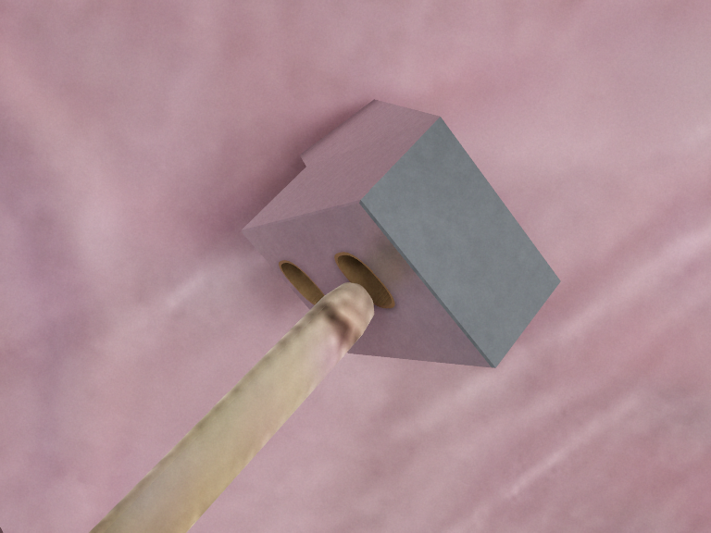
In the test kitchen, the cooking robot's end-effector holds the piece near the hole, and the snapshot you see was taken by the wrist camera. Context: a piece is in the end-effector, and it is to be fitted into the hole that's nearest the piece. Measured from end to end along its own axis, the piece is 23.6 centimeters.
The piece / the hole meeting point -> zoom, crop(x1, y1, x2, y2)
crop(180, 190, 450, 460)
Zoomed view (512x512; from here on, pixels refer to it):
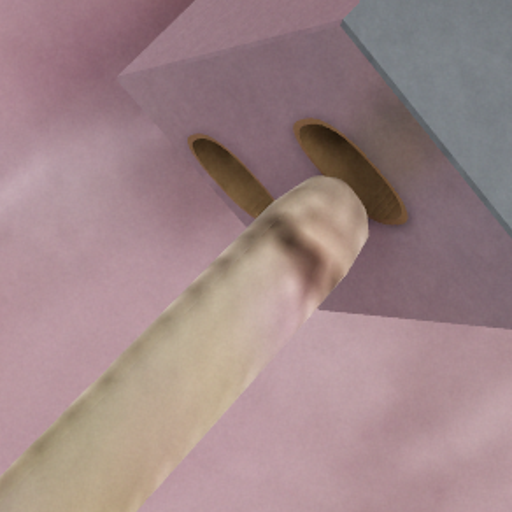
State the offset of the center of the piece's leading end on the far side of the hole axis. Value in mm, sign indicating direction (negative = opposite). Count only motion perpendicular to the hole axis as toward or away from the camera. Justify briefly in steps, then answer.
Leading end at [345, 200], hole at [350, 172]
Gap along the axis ≈ 2.4 mm
Pushed straight in, it lands at [355, 189]
Its miss has a component of 8.7 px further from the camera
Scale that way ≈ 2.62 px/mm
Offset = 8.7 / 2.62 = 3.3 mm
Answer: 3.3
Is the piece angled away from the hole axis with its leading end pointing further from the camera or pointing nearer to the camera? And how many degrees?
14 degrees further
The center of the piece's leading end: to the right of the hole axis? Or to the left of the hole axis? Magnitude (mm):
2.2 mm right
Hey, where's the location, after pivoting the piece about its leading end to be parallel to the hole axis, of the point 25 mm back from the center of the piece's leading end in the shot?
[234, 325]
